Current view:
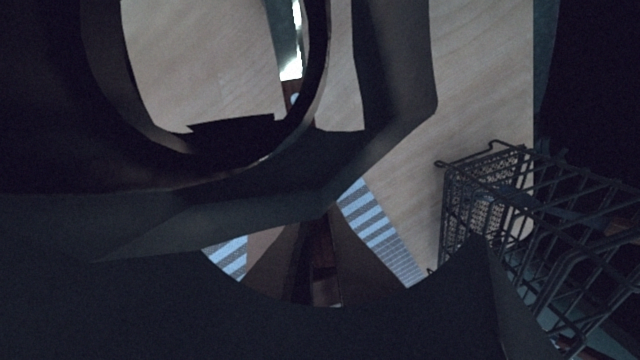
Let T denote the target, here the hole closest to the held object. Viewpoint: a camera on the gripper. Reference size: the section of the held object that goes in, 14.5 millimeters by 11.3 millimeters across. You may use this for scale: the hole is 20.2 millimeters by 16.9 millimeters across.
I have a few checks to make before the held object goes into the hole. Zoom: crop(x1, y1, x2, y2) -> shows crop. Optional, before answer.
crop(290, 220, 390, 320)
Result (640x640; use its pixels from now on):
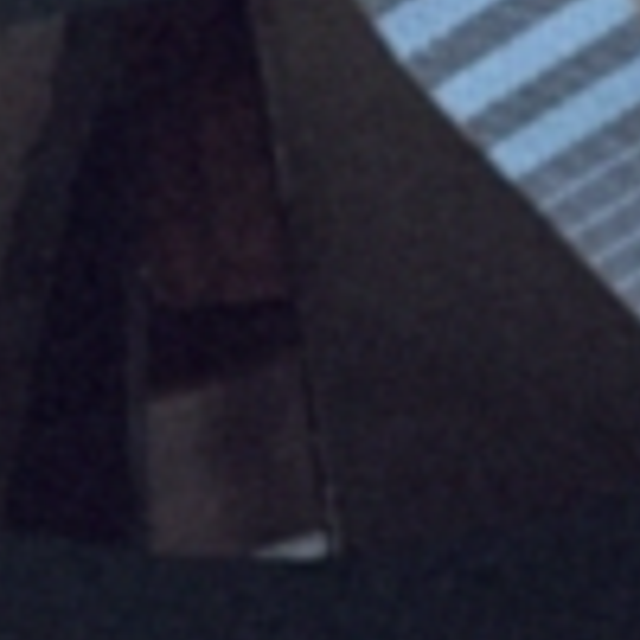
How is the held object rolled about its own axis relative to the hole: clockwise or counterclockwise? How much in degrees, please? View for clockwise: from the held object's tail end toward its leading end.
clockwise, 12°
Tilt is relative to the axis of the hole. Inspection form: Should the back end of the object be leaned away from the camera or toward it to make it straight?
The back end should be leaned 15° toward the camera.
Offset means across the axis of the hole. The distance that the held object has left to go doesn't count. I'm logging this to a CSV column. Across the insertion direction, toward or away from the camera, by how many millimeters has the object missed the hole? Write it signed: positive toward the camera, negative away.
2.3
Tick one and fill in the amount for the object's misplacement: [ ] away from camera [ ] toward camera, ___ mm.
Toward camera, 2.3 mm
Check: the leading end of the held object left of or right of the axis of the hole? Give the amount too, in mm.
right, 2.2 mm
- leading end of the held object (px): (233, 270)
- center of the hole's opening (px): (212, 287)
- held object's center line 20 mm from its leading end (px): (200, 83)
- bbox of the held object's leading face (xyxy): [157, 227, 311, 316]
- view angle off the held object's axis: 51°
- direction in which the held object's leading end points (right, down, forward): [0.15, 0.93, 0.32]
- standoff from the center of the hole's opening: 4.9 mm
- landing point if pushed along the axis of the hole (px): (240, 302)
